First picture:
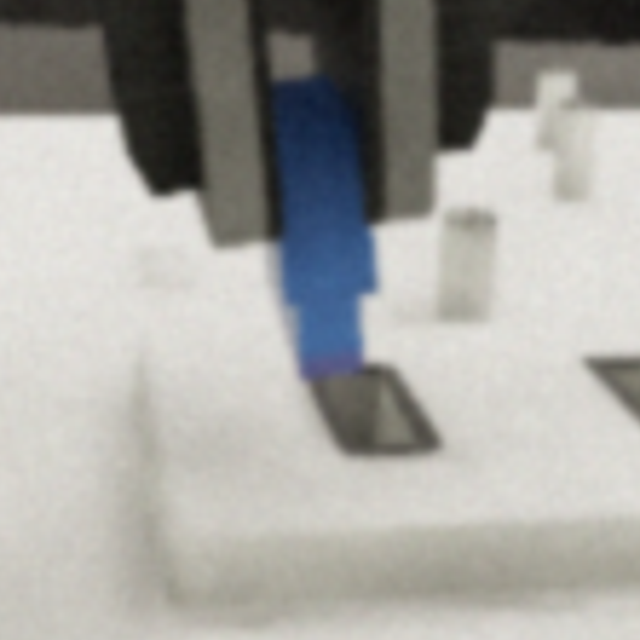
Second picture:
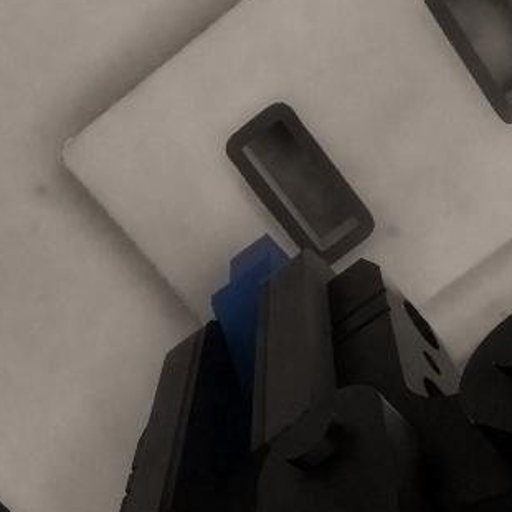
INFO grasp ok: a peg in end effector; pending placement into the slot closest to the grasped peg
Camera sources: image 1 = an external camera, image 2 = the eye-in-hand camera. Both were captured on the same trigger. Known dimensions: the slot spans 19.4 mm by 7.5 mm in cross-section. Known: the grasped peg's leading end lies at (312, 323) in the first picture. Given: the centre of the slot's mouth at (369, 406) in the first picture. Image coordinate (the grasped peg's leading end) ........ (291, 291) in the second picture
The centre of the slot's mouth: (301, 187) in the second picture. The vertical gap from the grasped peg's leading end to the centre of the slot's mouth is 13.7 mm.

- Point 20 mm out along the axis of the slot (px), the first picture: (375, 238)
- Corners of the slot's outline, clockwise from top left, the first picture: (320, 372), (380, 370), (423, 443), (355, 446)
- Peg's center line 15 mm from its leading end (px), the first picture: (306, 201)
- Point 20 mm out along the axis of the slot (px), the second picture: (302, 211)
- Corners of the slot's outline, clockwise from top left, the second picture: (239, 149), (280, 117), (360, 224), (321, 254)
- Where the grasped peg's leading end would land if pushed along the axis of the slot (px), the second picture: (292, 268)
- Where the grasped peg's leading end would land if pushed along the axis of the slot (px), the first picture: (308, 443)

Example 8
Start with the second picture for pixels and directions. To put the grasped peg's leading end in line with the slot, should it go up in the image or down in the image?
Up

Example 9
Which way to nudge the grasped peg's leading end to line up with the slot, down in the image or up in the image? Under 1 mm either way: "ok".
Up

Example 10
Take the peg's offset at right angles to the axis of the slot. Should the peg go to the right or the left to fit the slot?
It should go to the right.

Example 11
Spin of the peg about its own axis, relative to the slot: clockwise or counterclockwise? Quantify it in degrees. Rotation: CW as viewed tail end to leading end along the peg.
1° counterclockwise

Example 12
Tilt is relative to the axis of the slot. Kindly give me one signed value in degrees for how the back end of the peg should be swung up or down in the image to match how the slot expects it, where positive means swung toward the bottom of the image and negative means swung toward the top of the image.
-15°

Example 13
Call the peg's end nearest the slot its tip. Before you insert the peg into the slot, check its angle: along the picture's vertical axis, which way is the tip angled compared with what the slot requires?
Up

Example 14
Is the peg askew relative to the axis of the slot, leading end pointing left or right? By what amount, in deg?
2° left

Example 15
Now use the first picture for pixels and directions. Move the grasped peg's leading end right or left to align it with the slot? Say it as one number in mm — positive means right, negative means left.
6.5

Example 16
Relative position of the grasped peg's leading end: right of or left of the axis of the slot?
Left
